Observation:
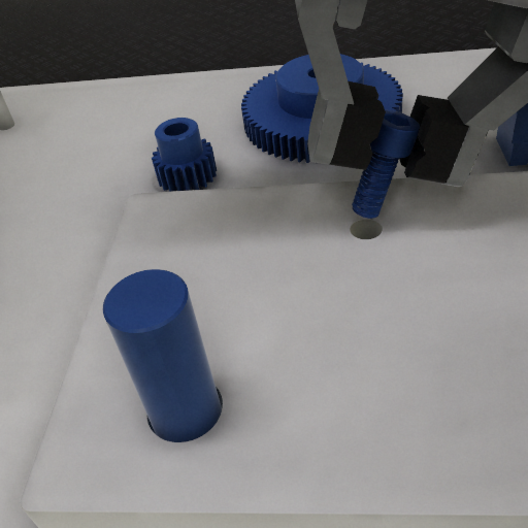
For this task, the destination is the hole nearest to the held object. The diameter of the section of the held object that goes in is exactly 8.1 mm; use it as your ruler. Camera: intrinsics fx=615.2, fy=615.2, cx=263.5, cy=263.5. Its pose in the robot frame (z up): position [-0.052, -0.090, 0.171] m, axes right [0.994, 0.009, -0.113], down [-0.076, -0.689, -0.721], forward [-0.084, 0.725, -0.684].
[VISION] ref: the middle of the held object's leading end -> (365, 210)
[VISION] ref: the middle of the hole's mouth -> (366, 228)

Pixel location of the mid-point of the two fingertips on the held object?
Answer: (380, 169)
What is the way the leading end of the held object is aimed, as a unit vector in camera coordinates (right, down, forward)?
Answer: [-0.19, 0.79, 0.58]
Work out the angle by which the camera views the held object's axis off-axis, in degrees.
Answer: 62°
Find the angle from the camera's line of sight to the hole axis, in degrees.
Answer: 49°
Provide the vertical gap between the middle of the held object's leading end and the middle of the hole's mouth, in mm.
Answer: 4.6 mm
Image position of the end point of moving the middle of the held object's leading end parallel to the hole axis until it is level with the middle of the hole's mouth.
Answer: (365, 222)
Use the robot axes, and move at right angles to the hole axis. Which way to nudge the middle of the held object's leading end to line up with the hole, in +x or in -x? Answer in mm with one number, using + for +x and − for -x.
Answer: 0.0
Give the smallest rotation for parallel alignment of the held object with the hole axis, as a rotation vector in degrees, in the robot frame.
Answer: [7, -18, 0]
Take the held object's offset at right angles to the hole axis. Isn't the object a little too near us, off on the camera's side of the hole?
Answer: No
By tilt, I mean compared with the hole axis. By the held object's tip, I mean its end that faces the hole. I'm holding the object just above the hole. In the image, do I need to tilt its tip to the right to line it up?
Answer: Yes
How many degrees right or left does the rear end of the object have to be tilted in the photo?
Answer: 17° left.
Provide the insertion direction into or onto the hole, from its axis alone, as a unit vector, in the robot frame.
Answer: [0.00, 0.00, -1.00]
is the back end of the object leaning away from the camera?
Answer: yes
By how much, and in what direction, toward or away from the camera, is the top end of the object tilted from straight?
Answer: 9° away from the camera
